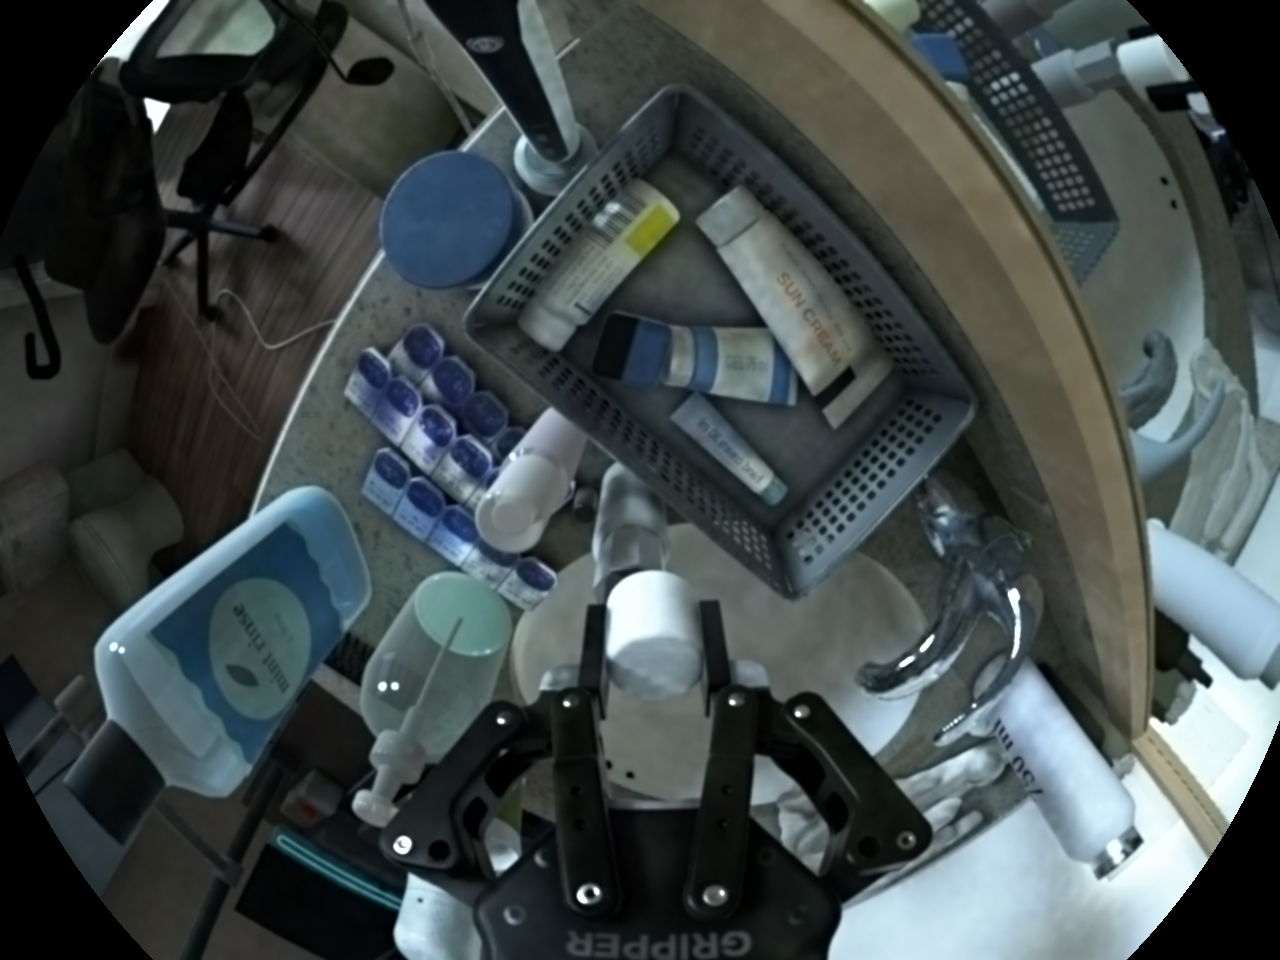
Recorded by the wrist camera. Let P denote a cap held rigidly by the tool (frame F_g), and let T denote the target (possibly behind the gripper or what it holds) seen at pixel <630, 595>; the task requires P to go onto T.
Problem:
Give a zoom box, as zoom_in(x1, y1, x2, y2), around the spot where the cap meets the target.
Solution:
zoom_in(520, 560, 730, 770)
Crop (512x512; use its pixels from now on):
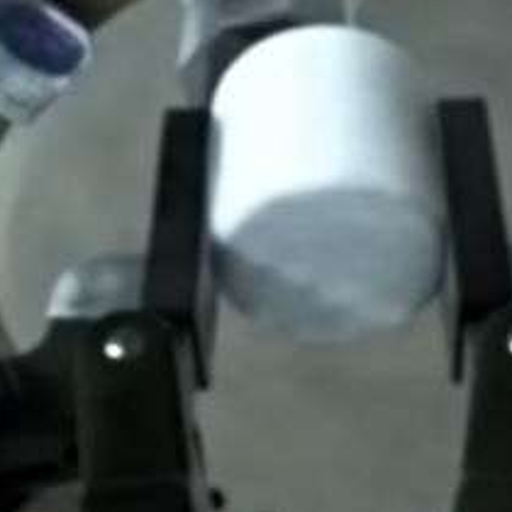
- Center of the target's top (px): (270, 86)
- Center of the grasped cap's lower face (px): (324, 110)
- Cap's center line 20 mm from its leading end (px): (327, 197)
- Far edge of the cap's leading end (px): (323, 190)
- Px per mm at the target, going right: 6.4
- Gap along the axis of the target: 3 mm
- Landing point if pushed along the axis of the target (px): (323, 100)
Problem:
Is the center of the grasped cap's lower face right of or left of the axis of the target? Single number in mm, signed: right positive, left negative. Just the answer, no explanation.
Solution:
+8
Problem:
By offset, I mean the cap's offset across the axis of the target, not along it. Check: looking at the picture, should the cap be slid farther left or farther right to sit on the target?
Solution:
Farther left
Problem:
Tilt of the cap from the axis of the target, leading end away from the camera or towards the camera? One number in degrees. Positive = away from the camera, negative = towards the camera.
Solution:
-3
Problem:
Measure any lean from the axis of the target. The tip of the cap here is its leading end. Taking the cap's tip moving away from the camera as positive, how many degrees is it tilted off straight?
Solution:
-3°
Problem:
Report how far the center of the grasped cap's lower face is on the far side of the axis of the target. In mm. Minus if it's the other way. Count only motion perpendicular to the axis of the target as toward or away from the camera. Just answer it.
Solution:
+3
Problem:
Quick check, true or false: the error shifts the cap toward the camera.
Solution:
False
